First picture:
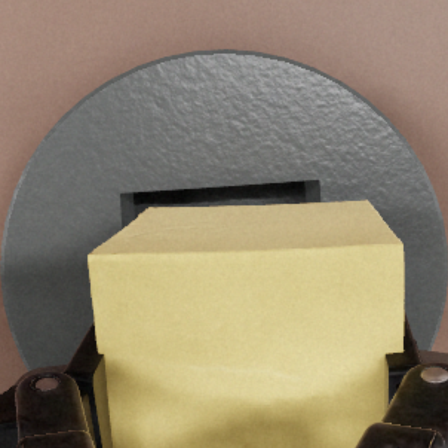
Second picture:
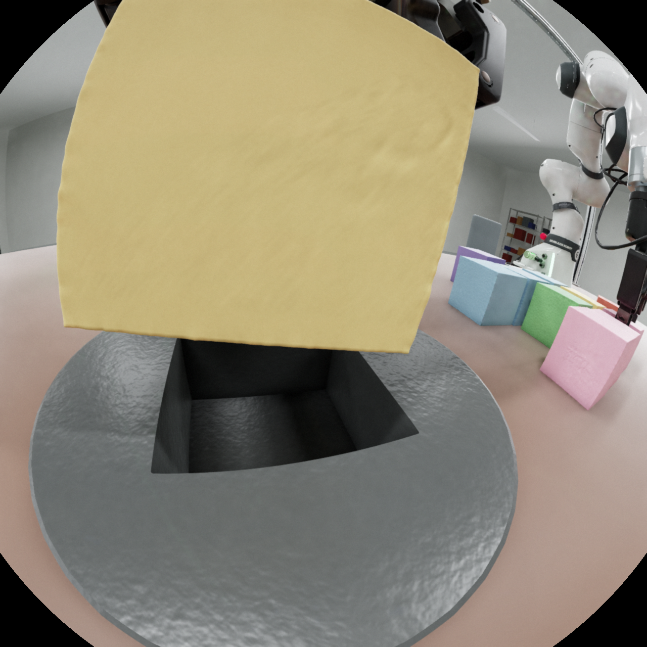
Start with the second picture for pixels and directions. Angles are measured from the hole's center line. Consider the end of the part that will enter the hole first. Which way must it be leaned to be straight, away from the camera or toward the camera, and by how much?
Away from the camera, 3°
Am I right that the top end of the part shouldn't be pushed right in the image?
Yes
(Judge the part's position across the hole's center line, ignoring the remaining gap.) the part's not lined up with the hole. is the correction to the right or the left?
to the right
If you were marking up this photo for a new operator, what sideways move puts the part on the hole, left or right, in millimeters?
Right, 9 mm
